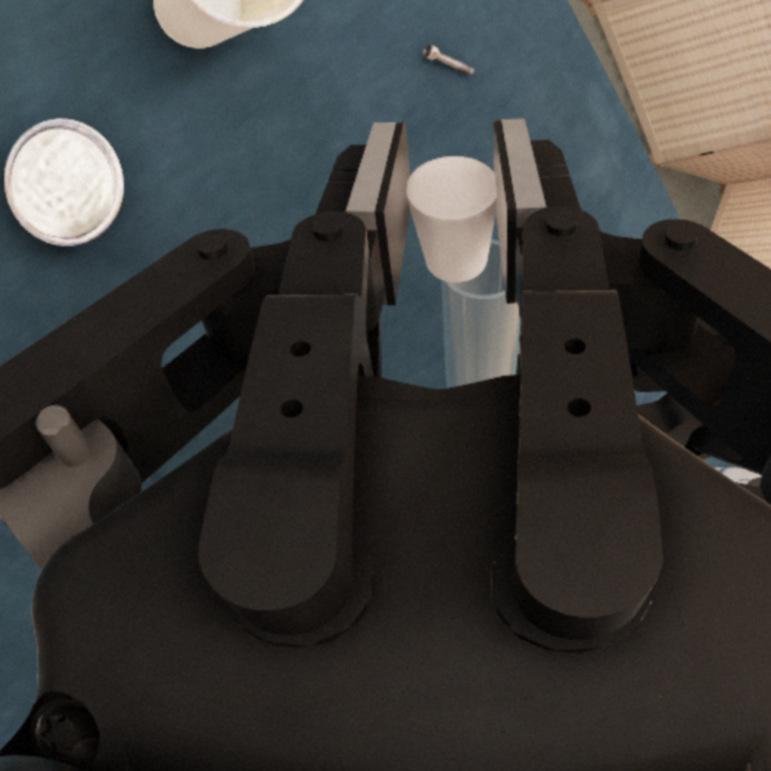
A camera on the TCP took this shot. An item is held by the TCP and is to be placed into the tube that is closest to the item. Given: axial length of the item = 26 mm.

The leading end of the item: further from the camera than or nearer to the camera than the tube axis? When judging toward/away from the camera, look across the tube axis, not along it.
Further
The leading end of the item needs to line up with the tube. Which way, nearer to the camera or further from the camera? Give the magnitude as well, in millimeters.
1.3 mm nearer
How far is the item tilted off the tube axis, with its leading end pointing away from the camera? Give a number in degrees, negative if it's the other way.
5
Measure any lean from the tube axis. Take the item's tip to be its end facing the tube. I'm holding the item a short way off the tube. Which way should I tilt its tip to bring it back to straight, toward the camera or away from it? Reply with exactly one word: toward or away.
toward
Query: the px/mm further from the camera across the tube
2.8
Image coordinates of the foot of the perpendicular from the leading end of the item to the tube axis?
[483, 264]
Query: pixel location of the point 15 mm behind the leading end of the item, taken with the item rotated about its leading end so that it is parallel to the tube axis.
[455, 215]
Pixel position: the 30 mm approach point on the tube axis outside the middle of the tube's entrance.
[484, 170]
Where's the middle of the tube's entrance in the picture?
[483, 266]
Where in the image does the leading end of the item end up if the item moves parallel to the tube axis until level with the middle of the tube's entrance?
[456, 262]
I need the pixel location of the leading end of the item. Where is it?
[456, 260]
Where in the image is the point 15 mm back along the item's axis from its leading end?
[454, 219]
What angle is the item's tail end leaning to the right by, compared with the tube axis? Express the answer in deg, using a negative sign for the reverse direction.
-1
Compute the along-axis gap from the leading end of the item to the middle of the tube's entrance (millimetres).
0.7
